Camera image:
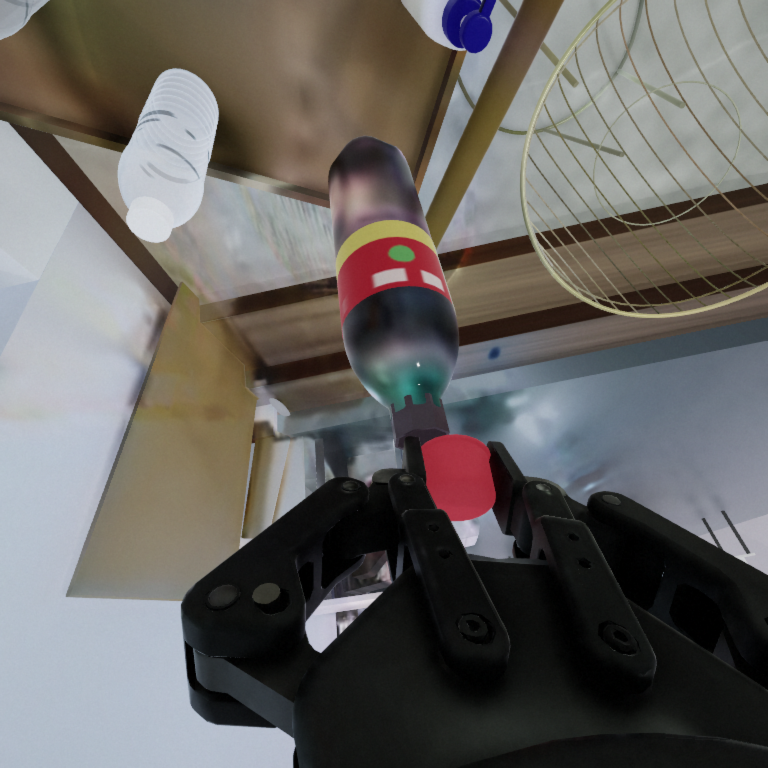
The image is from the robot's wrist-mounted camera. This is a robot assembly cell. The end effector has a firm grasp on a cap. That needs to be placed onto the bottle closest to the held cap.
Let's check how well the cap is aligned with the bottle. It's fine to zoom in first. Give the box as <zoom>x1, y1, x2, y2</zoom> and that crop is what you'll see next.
<zoom>360, 380, 520, 540</zoom>
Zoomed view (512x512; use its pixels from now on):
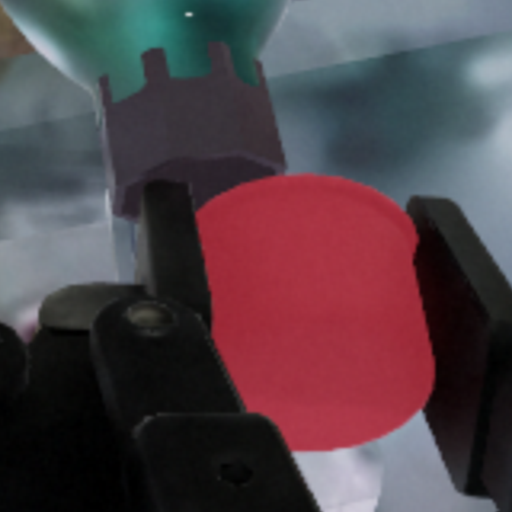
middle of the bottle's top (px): (197, 192)
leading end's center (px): (295, 256)
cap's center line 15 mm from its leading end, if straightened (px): (323, 365)
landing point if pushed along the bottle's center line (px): (275, 176)
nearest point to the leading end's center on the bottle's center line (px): (214, 272)
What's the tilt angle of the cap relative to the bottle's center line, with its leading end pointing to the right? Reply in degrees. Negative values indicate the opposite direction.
6.6
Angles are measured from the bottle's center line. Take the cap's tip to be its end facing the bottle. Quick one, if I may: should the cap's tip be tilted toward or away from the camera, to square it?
Toward
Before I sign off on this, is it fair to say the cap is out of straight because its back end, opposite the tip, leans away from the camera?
No
